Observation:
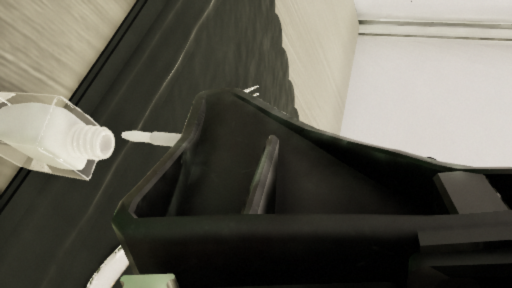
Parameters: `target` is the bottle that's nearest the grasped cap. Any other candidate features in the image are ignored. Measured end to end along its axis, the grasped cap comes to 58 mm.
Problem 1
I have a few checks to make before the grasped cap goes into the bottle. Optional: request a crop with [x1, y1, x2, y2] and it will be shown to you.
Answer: [60, 70, 180, 190]
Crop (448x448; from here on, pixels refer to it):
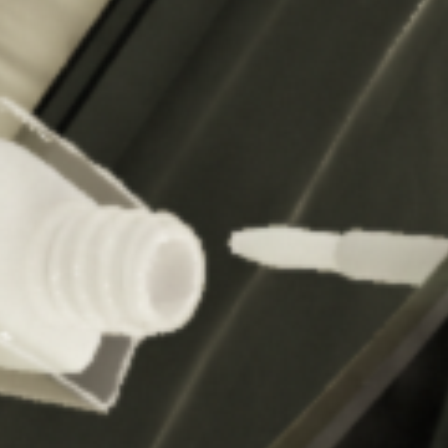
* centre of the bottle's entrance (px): [173, 277]
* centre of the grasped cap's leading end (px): [237, 242]
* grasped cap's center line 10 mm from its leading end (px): [330, 251]
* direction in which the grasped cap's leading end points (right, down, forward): [-0.93, -0.09, 0.35]
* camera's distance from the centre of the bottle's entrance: 19.0 cm
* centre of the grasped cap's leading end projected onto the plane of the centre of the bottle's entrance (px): [190, 237]
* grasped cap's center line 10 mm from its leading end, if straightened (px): [330, 253]
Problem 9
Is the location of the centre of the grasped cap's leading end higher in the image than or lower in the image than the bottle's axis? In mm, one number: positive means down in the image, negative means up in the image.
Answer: -3.9
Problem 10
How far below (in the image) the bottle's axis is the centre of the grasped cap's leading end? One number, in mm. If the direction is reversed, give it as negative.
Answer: -3.9
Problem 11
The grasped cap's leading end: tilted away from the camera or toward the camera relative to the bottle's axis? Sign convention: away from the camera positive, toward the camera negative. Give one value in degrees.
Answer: 0
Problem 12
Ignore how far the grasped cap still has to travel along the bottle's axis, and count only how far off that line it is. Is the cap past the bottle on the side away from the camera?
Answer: Yes
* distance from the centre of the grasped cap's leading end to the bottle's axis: 4.3 mm
